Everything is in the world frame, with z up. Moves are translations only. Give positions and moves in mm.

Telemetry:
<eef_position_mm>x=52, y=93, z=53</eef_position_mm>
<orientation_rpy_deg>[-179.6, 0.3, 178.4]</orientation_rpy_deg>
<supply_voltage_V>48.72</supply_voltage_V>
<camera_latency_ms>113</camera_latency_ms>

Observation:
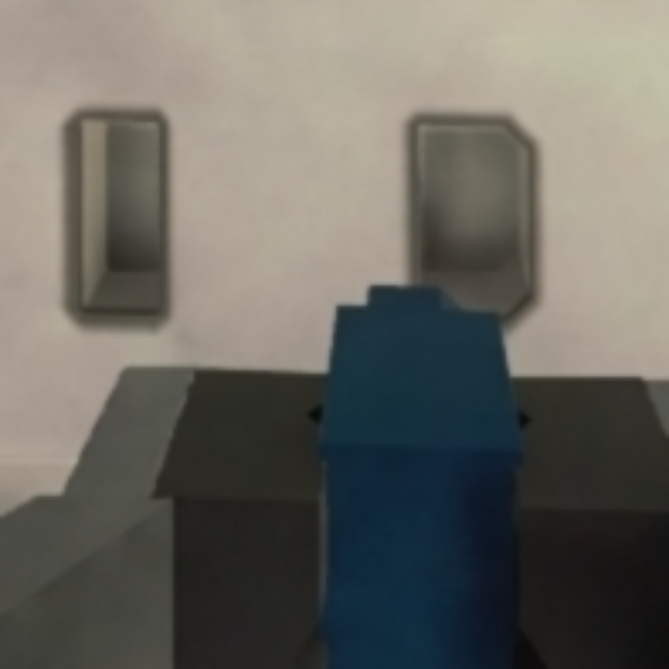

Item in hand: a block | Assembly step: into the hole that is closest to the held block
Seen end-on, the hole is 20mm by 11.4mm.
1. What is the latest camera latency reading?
113 ms
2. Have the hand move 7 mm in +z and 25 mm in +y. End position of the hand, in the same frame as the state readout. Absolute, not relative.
x=52, y=118, z=60
